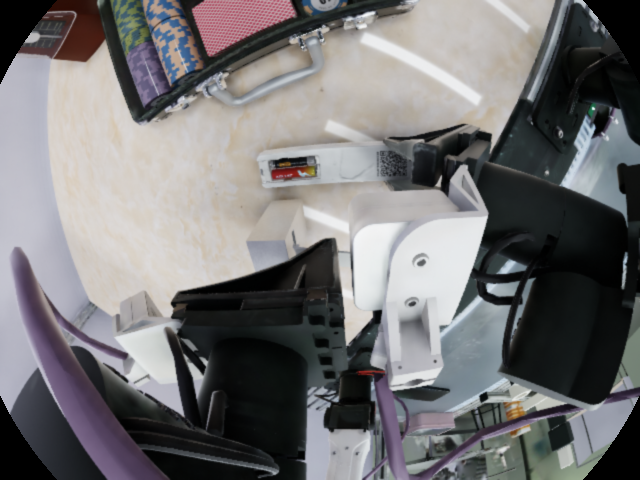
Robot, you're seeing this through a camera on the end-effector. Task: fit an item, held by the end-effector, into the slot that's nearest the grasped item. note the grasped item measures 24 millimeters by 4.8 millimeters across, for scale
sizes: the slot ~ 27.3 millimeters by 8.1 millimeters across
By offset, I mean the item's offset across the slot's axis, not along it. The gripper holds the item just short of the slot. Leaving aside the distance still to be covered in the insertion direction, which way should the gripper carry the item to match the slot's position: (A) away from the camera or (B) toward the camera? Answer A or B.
A

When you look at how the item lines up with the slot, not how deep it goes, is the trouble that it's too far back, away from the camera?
No

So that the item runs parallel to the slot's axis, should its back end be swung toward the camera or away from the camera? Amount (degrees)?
11° away

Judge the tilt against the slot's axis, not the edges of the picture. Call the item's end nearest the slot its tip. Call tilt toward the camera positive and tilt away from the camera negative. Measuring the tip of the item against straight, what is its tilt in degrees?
-11°

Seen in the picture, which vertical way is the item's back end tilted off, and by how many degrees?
Down, 6°

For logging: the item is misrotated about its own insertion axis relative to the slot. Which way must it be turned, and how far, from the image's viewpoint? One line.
clockwise 23 degrees

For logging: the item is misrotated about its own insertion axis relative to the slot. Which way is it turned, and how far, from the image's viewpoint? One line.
counterclockwise 23 degrees

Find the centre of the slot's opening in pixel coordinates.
(294, 242)

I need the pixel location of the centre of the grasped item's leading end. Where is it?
(297, 252)

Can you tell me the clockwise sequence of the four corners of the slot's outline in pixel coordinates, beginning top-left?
(293, 228), (297, 252), (296, 257), (291, 232)

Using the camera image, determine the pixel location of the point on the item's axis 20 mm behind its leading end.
(318, 255)

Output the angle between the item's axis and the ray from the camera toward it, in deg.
65

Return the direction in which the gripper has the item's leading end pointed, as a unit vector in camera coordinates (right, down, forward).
[-0.94, -0.07, 0.34]

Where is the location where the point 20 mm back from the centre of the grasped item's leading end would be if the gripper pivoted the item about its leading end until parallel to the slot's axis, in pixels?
(319, 252)

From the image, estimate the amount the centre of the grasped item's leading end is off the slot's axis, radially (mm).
18
